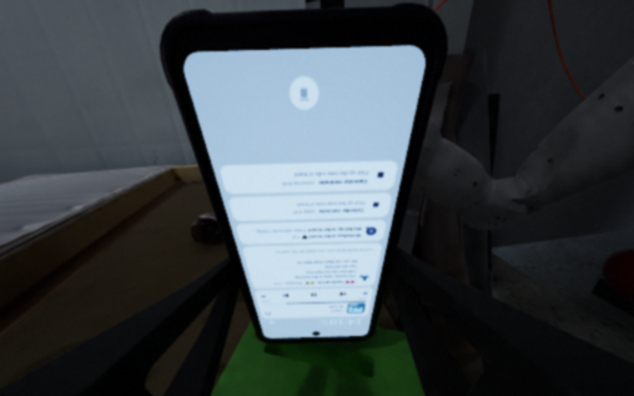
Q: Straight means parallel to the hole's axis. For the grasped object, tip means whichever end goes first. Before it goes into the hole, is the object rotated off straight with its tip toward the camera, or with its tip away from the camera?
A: It's rotated with its tip away from the camera.
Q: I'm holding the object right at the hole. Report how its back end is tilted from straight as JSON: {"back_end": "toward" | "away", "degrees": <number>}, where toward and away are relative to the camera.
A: {"back_end": "toward", "degrees": 8}
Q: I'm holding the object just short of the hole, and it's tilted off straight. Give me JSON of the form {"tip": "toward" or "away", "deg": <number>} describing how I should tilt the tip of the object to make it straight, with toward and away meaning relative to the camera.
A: {"tip": "toward", "deg": 8}
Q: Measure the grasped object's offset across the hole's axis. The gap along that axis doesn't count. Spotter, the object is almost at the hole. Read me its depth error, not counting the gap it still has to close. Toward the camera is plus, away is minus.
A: -2 mm
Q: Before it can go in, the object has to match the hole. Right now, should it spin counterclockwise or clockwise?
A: clockwise
